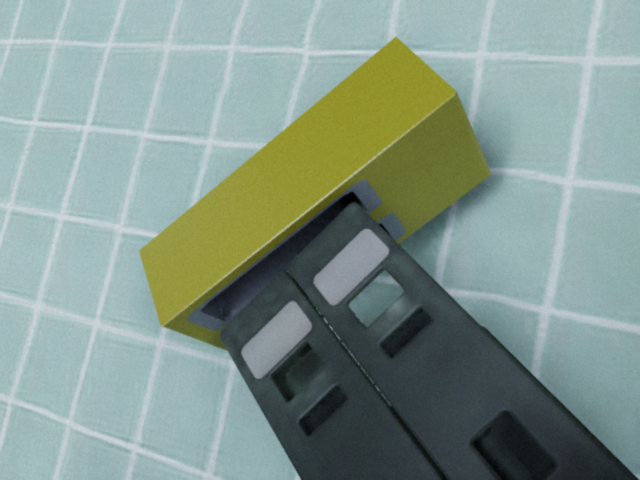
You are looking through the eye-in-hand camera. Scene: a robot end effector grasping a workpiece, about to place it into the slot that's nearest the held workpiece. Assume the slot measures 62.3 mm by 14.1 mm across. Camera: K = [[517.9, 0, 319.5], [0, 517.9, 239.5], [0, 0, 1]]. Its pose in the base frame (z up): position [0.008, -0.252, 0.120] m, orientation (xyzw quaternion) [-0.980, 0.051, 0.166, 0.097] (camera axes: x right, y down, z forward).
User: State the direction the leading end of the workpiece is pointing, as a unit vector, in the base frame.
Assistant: [-0.60, 0.75, -0.27]
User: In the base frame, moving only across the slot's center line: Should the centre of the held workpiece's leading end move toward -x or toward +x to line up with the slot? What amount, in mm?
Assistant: 0 mm
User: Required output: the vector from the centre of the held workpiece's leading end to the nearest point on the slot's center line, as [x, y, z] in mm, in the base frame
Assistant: [-0.3, -0.1, 0.2]
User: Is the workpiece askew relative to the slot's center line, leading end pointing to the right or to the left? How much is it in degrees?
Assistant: left, 8°
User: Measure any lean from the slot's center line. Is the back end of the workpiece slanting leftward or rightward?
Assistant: It slants rightward.
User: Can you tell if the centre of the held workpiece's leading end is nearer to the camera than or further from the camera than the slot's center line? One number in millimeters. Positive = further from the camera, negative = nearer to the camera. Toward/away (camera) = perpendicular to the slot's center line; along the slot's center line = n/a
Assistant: 0
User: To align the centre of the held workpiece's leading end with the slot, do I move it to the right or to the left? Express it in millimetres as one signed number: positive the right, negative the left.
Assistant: 0
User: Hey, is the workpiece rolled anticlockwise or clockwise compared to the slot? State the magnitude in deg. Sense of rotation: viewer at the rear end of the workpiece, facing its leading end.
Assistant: anticlockwise, 1°
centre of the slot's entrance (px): (284, 260)
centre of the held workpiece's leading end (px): (291, 272)
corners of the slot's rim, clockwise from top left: (198, 310), (351, 189), (369, 210), (225, 322)
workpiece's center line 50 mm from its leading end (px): (387, 397)
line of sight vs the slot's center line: 53°
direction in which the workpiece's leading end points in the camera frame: [-0.53, -0.61, 0.60]
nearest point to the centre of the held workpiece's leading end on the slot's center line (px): (290, 272)
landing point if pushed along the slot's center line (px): (285, 259)
